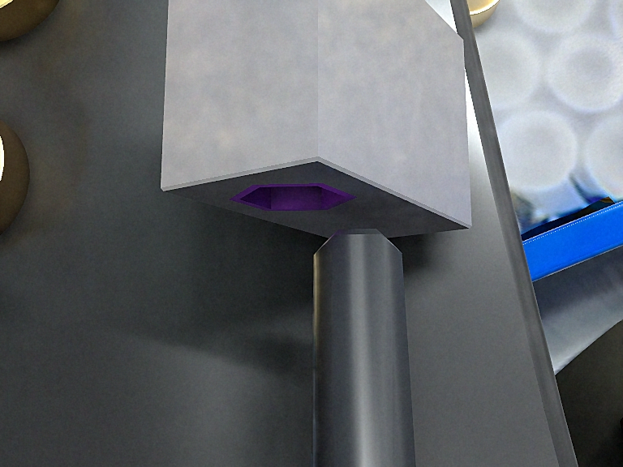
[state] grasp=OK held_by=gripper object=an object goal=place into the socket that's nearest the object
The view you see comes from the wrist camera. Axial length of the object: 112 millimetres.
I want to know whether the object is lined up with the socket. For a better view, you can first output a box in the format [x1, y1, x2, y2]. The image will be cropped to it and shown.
[130, 80, 510, 460]
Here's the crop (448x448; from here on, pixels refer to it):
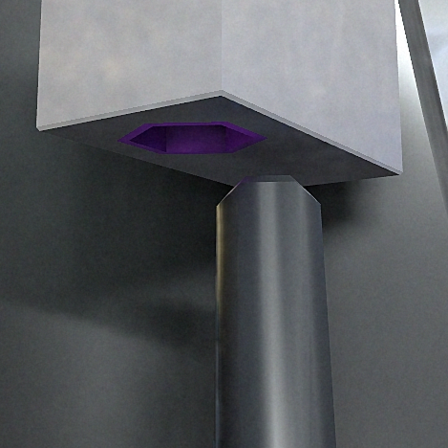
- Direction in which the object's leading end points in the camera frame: [0.01, -0.85, 0.53]
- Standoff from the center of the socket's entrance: 7.8 mm
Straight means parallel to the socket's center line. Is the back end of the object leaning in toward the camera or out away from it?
toward
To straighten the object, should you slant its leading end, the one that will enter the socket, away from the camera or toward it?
toward
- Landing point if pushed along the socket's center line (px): (267, 148)
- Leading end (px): (267, 195)
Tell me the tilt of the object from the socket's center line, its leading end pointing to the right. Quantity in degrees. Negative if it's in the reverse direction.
0
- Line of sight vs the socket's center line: 76°
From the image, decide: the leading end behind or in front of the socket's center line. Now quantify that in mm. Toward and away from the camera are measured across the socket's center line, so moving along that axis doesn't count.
6.8 mm behind
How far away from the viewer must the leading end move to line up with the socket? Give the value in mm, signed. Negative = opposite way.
-6.8
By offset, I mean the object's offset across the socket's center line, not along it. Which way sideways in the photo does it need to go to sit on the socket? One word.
left
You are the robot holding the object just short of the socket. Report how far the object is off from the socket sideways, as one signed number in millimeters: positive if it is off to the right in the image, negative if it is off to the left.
+12.3 mm
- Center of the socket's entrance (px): (191, 139)
